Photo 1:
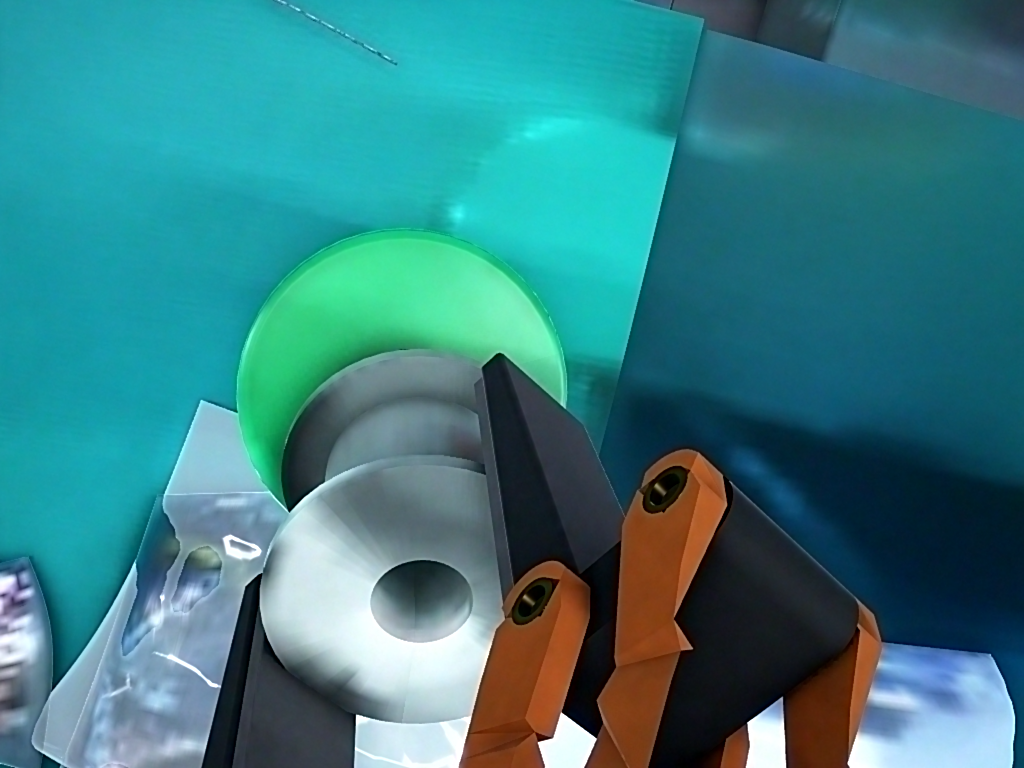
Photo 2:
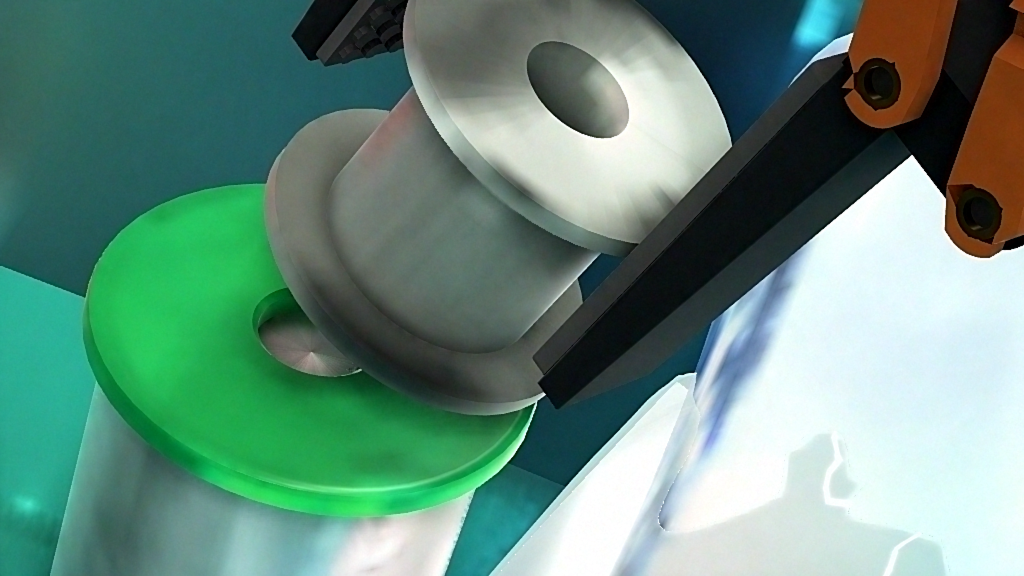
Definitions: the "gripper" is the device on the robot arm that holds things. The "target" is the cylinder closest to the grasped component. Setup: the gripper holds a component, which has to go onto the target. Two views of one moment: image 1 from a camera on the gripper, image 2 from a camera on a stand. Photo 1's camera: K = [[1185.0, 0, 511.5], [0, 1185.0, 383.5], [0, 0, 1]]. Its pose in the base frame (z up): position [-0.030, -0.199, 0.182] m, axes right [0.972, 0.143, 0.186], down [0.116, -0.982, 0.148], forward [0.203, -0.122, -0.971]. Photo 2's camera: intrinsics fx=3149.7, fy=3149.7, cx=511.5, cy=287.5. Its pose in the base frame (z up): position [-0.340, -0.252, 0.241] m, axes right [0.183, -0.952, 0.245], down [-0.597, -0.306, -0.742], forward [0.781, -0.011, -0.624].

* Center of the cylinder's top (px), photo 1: (406, 396)
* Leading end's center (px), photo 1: (418, 470)
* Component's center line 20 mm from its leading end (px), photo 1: (420, 531)
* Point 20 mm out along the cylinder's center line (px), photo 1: (417, 413)
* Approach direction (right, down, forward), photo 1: [-0.19, -0.15, 0.97]
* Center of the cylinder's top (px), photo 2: (317, 330)
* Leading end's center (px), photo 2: (421, 264)
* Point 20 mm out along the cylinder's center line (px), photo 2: (347, 223)
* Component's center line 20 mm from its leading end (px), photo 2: (498, 178)
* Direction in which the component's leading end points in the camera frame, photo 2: [-0.53, 0.57, 0.62]
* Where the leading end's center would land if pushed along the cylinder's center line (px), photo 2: (397, 345)
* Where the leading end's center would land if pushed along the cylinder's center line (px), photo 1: (410, 453)

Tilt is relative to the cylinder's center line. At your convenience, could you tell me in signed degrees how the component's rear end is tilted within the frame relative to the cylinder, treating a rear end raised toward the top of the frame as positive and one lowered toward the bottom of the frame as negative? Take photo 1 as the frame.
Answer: -18°

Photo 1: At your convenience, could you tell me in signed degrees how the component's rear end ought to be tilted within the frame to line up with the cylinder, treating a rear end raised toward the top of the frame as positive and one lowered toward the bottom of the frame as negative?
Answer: +18°

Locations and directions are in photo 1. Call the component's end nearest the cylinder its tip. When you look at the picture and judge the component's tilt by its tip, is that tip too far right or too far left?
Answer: The tip is too far right.

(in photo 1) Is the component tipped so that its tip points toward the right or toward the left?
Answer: Its tip points toward the right.

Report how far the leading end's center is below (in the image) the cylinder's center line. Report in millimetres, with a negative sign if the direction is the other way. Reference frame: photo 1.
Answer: 11

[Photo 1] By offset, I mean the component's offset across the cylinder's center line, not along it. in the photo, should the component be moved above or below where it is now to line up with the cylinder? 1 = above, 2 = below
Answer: 1

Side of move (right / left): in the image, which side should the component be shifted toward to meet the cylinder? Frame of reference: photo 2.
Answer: Left

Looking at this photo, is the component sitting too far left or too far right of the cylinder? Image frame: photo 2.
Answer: It's sitting too far right.

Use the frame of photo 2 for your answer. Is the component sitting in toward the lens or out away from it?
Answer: out

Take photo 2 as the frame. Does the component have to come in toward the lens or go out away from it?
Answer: in
